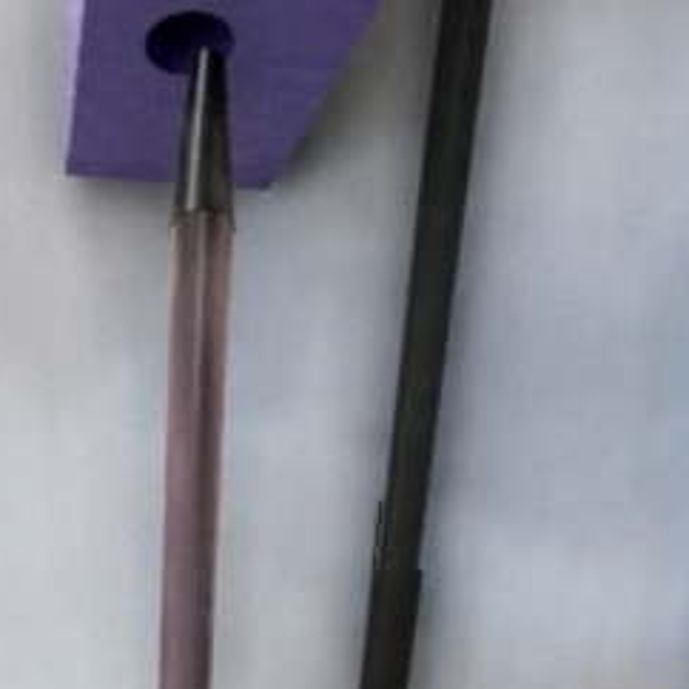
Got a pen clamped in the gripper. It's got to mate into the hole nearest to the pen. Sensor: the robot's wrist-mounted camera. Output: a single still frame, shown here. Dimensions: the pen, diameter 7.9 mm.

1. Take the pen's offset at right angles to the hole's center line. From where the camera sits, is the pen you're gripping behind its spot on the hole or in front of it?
In front
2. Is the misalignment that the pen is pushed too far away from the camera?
No
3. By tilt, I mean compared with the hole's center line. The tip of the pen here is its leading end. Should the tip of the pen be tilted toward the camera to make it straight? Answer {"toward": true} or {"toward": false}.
{"toward": true}
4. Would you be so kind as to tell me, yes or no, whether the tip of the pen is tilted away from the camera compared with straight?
Yes
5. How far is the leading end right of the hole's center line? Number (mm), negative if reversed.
2.2
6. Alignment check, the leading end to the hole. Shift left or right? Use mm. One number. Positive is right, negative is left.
-2.2
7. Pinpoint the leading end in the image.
(208, 53)
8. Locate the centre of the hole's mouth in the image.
(189, 45)
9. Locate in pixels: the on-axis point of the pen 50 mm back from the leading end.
(191, 535)
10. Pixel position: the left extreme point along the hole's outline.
(143, 47)
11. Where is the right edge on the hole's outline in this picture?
(235, 42)
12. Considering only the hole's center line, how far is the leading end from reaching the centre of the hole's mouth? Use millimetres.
2.4 mm
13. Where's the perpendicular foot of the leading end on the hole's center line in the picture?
(188, 72)
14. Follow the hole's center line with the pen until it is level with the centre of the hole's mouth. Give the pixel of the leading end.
(209, 24)
